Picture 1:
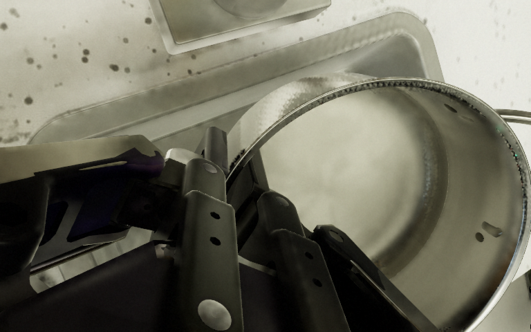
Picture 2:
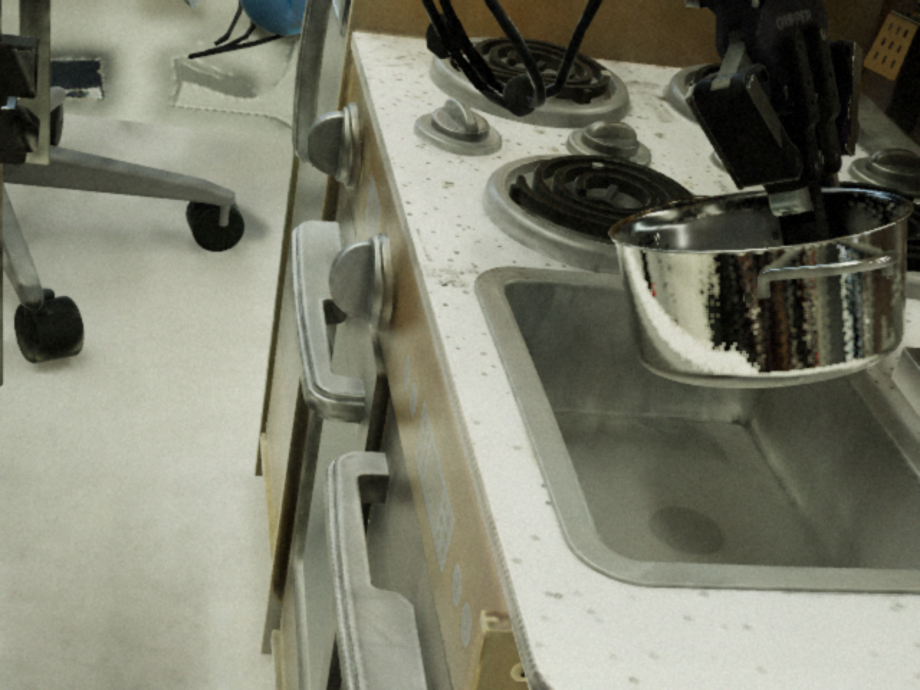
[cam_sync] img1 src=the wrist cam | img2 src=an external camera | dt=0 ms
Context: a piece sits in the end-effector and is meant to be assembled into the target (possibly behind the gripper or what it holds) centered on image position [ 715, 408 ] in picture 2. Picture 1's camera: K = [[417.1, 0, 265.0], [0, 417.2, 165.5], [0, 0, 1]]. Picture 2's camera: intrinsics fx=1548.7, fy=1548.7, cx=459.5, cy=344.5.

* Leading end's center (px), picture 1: [323, 188]
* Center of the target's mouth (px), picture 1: [308, 212]
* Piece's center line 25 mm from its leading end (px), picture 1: [340, 210]
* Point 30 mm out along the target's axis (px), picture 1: [336, 219]
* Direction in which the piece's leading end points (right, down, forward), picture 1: [-0.19, -0.34, 0.92]
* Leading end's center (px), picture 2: [768, 355]
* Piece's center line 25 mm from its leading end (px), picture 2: [764, 301]
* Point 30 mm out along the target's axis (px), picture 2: [732, 351]
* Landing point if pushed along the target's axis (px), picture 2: [751, 410]
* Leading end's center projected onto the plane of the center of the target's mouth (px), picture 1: [297, 184]
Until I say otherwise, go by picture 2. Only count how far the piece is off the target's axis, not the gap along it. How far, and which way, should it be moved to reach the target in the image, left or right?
15.4 mm left
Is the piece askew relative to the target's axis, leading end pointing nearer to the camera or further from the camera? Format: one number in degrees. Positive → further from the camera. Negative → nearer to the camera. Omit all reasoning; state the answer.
-9.4
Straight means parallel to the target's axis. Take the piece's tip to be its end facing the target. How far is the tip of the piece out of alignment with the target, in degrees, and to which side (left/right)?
19.8 degrees, right
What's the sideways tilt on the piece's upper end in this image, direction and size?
Left, 19.8°
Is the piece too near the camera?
No
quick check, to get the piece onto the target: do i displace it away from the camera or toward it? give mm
toward the camera, 8.4 mm
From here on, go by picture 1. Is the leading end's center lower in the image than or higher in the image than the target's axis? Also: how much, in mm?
14.3 mm higher
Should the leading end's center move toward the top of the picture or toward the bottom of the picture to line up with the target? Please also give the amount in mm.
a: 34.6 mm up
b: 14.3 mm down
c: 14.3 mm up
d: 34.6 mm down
b
